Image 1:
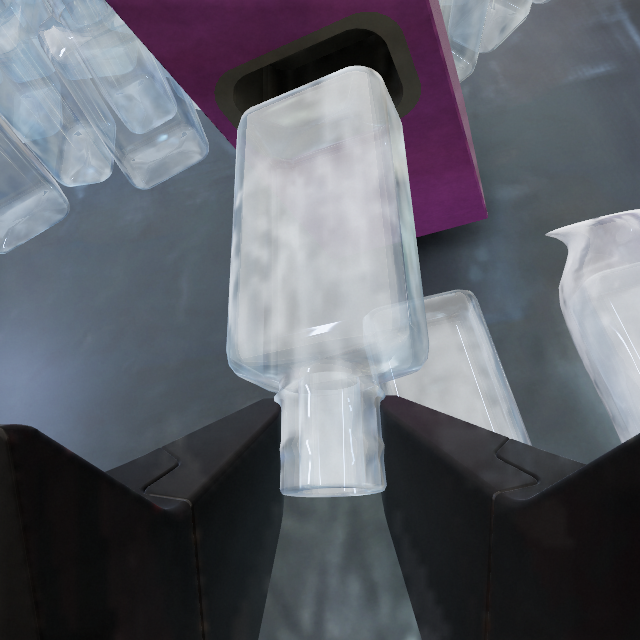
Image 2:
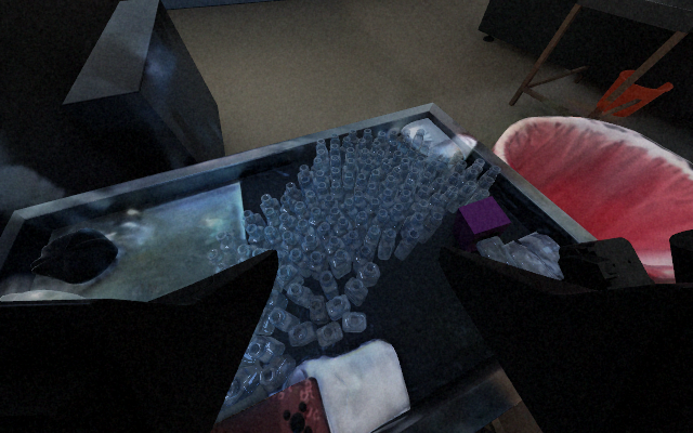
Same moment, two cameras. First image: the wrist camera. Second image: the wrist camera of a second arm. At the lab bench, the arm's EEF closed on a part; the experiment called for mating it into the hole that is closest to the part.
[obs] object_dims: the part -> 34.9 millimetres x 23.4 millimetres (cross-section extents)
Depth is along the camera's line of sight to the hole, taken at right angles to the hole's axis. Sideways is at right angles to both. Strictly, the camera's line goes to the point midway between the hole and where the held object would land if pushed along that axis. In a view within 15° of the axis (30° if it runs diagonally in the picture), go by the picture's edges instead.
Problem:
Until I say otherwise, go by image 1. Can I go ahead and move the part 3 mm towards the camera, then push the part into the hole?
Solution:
Yes. It's already straight, so go ahead.
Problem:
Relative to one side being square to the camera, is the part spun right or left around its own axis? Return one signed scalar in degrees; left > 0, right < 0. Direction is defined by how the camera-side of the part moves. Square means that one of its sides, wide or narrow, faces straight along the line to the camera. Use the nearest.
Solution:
24.0
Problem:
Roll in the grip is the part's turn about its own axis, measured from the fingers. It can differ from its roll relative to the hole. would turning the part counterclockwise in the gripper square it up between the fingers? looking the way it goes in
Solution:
no
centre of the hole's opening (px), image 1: (318, 96)
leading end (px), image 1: (319, 119)
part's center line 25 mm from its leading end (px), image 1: (322, 209)
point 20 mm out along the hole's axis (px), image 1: (321, 166)
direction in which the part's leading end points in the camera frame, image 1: [-0.03, -0.91, 0.41]
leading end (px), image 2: (486, 240)
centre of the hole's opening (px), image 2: (486, 237)
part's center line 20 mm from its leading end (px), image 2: (493, 251)
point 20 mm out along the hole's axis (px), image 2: (493, 248)
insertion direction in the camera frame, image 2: [-0.21, -0.83, 0.52]
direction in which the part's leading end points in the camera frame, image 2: [-0.20, -0.83, 0.53]
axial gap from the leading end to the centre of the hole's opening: 4 mm
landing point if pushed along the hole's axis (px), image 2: (485, 238)
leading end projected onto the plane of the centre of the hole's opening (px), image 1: (318, 107)
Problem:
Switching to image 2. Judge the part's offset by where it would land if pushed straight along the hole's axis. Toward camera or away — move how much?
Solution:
2 mm toward the camera.
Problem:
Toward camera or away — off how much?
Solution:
2 mm away from the camera.
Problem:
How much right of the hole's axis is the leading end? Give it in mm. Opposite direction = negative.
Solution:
-2
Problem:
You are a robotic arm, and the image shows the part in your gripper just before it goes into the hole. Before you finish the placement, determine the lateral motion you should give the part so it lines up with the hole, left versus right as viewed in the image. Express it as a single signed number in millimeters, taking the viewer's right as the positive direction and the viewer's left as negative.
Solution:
+2 mm
